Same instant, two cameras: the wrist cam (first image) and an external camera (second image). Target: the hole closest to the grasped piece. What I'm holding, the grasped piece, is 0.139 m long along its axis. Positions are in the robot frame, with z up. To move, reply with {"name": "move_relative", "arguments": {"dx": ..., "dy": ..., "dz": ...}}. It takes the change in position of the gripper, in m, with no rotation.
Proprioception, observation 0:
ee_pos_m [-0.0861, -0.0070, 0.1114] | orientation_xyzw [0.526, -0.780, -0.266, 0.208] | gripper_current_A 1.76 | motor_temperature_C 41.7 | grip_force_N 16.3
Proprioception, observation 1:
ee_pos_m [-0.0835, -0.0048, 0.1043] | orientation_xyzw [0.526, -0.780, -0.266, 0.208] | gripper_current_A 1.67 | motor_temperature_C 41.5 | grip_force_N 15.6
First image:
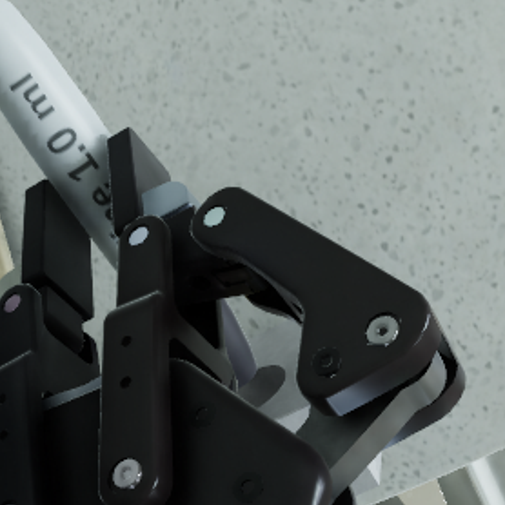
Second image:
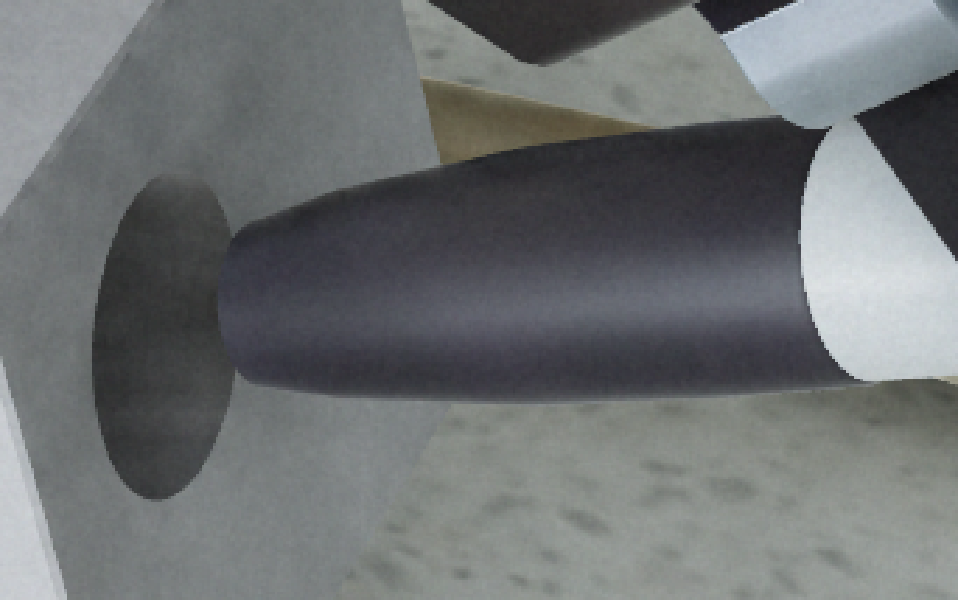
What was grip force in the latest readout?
15.6 N
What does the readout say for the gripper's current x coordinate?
-0.0835
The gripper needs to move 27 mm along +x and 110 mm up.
{"name": "move_relative", "arguments": {"dx": 0.0270, "dy": 0.0000, "dz": 0.1100}}
